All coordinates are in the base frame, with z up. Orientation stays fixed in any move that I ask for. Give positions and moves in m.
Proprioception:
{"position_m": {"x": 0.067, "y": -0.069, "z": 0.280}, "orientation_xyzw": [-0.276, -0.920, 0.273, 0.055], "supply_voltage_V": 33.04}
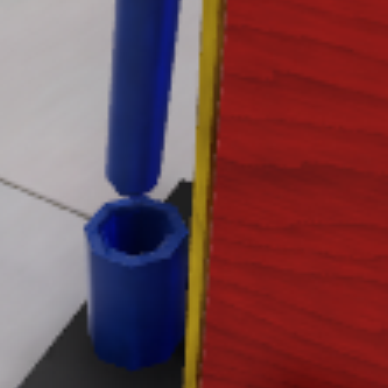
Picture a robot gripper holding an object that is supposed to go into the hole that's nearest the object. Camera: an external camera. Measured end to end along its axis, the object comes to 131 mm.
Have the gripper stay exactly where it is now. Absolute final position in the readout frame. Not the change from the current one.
{"x": 0.067, "y": -0.069, "z": 0.280}
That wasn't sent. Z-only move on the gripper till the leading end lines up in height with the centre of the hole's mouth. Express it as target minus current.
{"x": 0.000, "y": 0.000, "z": -0.014}
